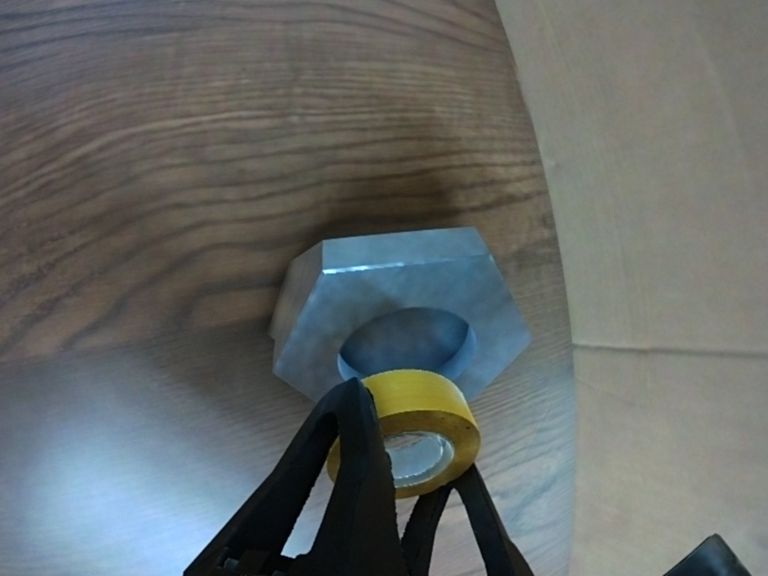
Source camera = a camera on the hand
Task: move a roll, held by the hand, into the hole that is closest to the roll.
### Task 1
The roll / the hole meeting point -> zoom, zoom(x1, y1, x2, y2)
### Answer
zoom(280, 250, 570, 540)
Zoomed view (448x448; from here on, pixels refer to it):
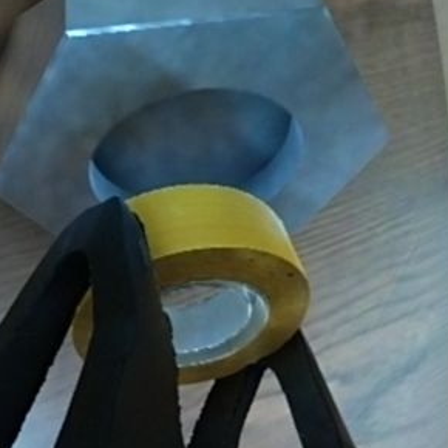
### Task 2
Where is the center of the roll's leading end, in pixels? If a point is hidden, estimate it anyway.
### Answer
(178, 266)
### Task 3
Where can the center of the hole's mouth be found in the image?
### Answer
(197, 168)
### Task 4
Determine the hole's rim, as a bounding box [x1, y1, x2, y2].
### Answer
[89, 88, 301, 229]
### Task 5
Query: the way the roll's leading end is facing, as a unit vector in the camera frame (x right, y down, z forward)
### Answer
[-0.16, -0.49, 0.86]
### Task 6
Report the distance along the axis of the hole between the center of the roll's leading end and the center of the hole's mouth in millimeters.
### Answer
29.9 mm
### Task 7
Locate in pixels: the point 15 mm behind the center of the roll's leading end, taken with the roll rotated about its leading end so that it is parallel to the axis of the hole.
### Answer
(187, 320)
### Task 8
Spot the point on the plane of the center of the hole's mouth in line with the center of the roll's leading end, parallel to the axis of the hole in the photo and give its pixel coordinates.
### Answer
(163, 173)
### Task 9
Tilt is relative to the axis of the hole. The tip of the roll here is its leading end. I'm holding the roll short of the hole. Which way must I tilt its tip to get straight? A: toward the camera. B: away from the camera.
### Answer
A
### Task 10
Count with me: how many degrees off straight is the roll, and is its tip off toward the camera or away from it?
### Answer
9.4 degrees, away from the camera.
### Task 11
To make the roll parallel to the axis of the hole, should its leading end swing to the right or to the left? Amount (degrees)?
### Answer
right, 3.7°
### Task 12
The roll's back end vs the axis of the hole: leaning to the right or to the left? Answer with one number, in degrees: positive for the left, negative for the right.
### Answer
-3.7
